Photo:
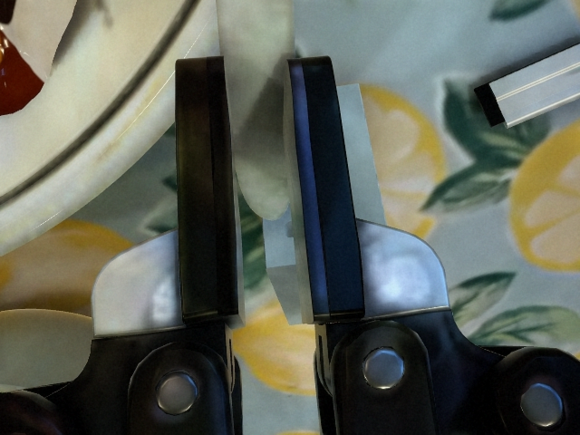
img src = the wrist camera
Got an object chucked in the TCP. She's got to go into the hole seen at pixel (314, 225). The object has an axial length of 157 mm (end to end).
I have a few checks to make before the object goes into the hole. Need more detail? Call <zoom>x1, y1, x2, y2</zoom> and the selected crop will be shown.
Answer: <zoom>150, 100, 410, 360</zoom>
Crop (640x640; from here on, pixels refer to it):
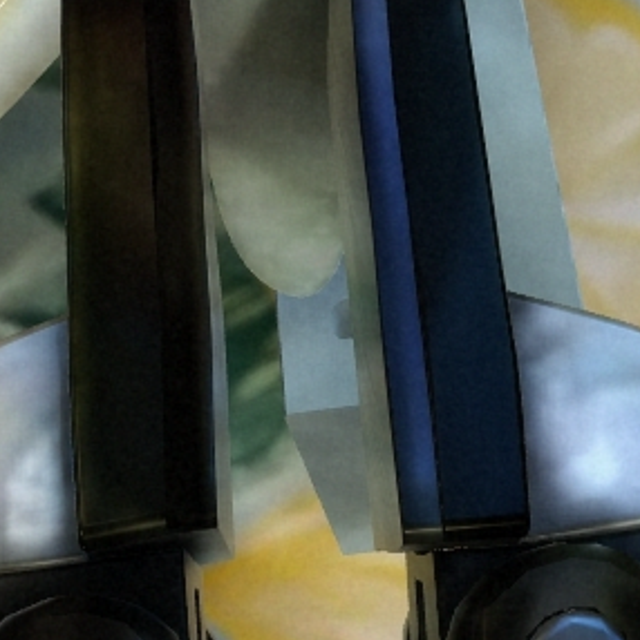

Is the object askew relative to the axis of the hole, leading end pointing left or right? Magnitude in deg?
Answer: left, 5°

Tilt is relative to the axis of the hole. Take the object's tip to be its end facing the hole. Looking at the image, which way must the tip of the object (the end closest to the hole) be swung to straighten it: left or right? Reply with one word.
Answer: right

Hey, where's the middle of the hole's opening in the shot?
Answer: (404, 308)

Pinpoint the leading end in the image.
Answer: (298, 291)

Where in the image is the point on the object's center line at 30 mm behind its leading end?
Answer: (281, 116)

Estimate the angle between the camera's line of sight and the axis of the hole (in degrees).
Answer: 26°

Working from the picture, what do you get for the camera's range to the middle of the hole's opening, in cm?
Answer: 13.3 cm

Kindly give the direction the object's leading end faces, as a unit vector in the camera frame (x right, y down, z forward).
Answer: [0.01, 0.45, 0.89]

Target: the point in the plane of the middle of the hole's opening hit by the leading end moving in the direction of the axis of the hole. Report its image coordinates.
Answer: (307, 319)
